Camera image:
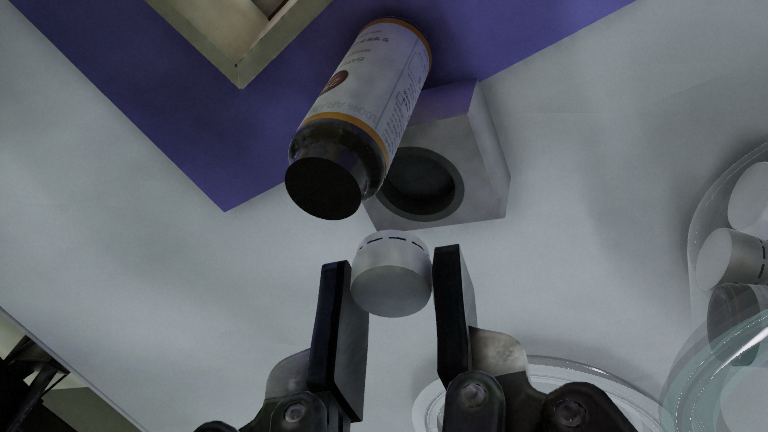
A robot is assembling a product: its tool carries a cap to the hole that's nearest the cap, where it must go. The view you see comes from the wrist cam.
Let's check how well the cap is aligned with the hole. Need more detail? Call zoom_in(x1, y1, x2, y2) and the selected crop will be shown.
zoom_in(300, 140, 530, 370)
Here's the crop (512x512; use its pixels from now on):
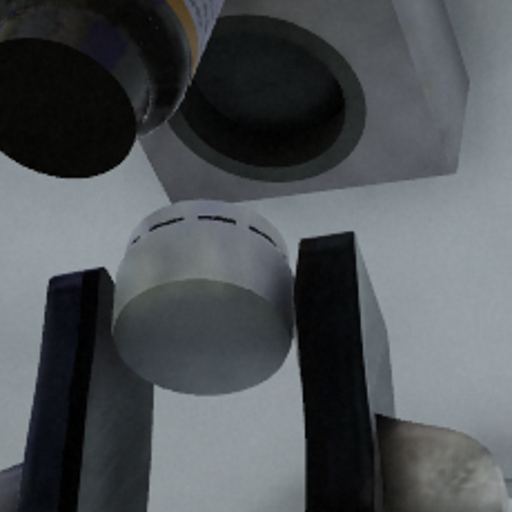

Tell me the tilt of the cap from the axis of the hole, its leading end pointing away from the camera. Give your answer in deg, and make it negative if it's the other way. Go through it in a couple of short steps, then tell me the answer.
Leading end at (207, 258)
10 mm back along its center line: (203, 318)
If it were straight, that would be at (187, 318)
The difference has a component of 2.8 px closer to the camera
At about 5.34 px/mm, that's 2.8 / 5.34 = 0.5 mm
Its back end leans asin(0.5 / 10) = 3° that way, so its leading end points farther from the camera
Answer: 3

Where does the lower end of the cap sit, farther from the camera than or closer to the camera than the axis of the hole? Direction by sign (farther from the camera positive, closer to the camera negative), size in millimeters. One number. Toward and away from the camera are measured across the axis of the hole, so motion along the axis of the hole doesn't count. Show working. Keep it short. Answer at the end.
Leading end at (207, 258), hole at (259, 102)
Gap along the axis ≈ 34.6 mm
Pushed straight in, it lands at (263, 89)
Its miss has a component of 13.5 px closer to the camera
Scale that way ≈ 5.27 px/mm
Offset = 13.5 / 5.27 = 2.6 mm
Answer: -2.6

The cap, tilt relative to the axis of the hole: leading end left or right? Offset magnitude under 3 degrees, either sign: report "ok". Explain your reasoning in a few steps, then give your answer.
Leading end at (207, 258)
10 mm back along its center line: (203, 318)
If it were straight, that would be at (187, 318)
The difference has a component of 14.9 px right
At about 8.37 px/mm, that's 14.9 / 8.37 = 1.8 mm
Its back end leans asin(1.8 / 10) = 10° that way, so its leading end points left
Answer: left

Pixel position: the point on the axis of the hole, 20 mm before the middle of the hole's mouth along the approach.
(229, 194)

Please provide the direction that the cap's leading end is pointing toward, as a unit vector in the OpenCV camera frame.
[0.06, -0.66, 0.74]
